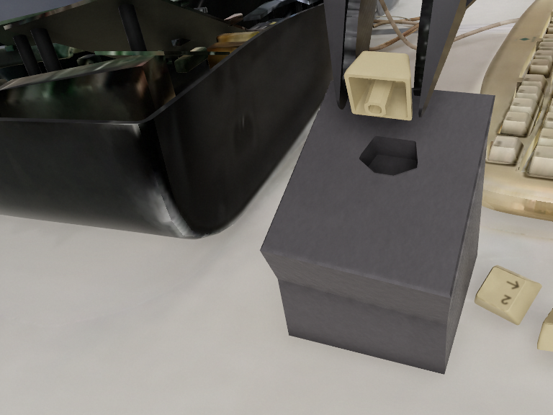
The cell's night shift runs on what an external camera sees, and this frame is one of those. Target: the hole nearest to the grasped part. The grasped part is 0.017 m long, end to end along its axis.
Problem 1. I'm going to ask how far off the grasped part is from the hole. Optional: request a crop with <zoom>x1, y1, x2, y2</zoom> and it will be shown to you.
<zoom>310, 10, 490, 190</zoom>
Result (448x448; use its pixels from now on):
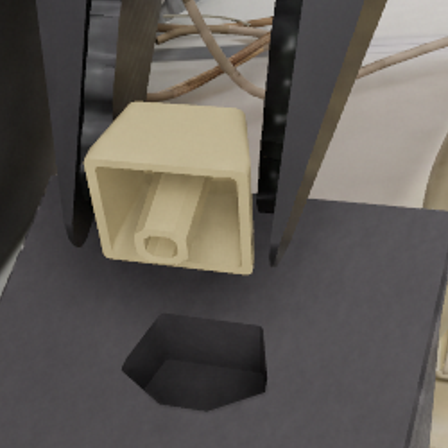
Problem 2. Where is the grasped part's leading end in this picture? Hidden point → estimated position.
(182, 249)
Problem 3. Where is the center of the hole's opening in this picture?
(197, 362)
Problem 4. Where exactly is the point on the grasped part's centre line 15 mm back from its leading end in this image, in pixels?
(171, 158)
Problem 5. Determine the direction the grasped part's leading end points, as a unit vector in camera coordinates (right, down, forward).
[0.26, 0.46, 0.85]
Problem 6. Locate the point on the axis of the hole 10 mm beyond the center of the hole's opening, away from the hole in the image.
(192, 313)
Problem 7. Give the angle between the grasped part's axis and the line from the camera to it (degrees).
39°
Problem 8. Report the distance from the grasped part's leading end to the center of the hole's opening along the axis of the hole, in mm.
21 mm
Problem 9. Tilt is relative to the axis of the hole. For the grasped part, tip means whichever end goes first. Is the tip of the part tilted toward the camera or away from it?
away
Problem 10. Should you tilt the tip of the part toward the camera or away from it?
toward
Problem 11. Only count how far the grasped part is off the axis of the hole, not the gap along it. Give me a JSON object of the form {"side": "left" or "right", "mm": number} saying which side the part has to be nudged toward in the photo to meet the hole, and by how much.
{"side": "right", "mm": 1}
